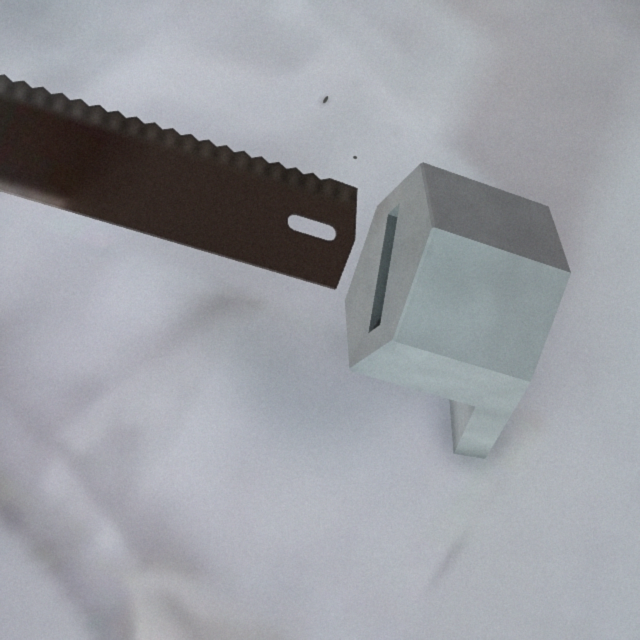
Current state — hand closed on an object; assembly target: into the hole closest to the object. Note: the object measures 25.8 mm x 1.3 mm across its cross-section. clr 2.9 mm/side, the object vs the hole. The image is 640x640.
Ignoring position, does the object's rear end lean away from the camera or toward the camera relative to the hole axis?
away
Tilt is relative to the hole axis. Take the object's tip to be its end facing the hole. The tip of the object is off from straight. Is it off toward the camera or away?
toward
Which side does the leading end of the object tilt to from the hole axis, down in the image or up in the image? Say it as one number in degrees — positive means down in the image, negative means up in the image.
-1
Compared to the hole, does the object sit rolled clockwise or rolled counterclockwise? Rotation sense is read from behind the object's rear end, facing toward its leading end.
clockwise
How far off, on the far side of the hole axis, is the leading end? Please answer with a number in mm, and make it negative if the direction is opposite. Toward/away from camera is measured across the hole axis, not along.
-0.4
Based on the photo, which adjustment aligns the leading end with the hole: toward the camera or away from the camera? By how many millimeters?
away, 0.4 mm
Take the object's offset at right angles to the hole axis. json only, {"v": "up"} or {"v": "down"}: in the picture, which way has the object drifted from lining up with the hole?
{"v": "up"}
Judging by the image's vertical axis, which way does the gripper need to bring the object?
Down
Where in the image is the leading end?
(354, 240)
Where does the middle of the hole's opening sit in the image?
(384, 267)
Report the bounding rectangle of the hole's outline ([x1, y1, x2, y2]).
[368, 202, 399, 333]
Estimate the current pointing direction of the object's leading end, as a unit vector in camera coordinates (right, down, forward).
[0.94, 0.27, 0.22]
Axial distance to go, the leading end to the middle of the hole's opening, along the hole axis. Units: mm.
9.0 mm
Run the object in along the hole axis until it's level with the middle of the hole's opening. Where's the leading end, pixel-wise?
(389, 252)
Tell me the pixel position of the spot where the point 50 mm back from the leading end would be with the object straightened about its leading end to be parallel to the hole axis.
(145, 173)
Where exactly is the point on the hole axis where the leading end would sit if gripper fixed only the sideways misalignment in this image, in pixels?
(349, 256)
